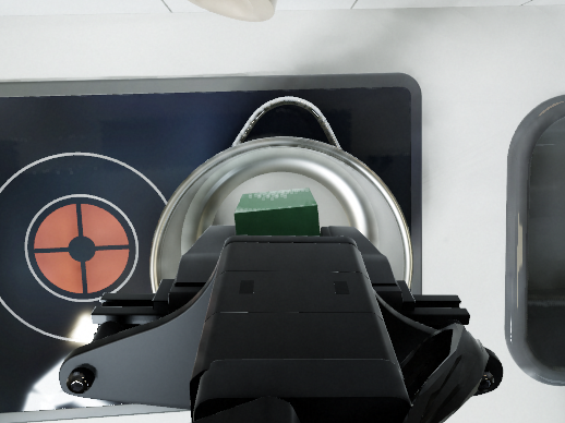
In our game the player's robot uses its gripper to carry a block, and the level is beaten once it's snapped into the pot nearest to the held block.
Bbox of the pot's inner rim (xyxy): [156, 144, 407, 387]
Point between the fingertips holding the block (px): (282, 249)
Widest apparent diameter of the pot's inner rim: 251 px
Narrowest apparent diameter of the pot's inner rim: 242 px
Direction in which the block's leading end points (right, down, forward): [-0.06, -0.12, 0.99]
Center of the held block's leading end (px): (280, 235)
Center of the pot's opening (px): (284, 269)
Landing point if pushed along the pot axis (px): (278, 221)
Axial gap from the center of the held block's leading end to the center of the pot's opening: 29 mm
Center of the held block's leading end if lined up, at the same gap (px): (286, 290)
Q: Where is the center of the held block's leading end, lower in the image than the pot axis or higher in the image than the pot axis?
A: Higher
